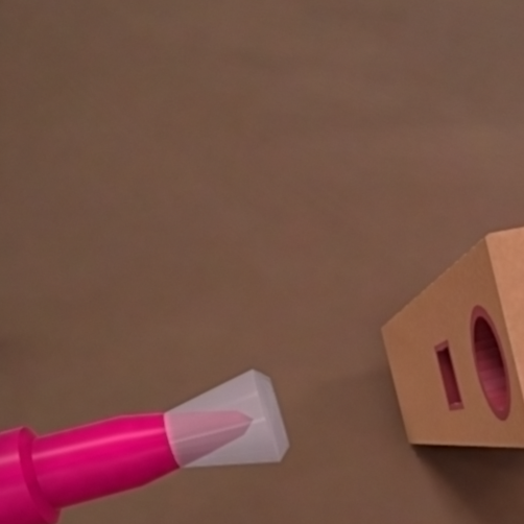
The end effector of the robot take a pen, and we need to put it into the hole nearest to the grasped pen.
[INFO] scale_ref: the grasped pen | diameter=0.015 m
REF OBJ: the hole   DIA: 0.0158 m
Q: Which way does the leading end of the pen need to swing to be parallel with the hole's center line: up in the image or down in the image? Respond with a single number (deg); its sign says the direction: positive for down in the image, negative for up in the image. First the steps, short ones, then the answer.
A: Leading end at (279, 412)
30 mm back along its center line: (76, 466)
If it were straight, that would be at (71, 460)
The difference has a component of 7.0 px down in the image
At about 6.82 px/mm, that's 7.0 / 6.82 = 1.0 mm
Its tail end leans asin(1.0 / 30) = 2° that way, so its leading end points up in the image
Answer: 2

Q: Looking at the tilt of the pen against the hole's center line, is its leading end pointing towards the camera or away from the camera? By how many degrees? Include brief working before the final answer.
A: If it were straight, the pen would be seen about 88° from end-on
It's seen about 92° from end-on
Its tail end leans 92 - 88 = 4° away from the camera, so its leading end points towards the camera
Answer: Towards, 4°

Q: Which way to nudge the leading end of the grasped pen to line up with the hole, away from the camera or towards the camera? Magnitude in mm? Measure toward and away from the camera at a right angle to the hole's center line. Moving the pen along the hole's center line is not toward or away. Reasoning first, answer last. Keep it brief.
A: Leading end at (279, 412), hole at (489, 363)
Gap along the axis ≈ 34.1 mm
Pushed straight in, it lands at (485, 364)
Its miss has a component of 4.6 px away from the camera
Scale that way ≈ 1.58 px/mm
Offset = 4.6 / 1.58 = 2.9 mm
Answer: Towards, 2.9 mm

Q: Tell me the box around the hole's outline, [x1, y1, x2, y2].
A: [473, 315, 506, 410]
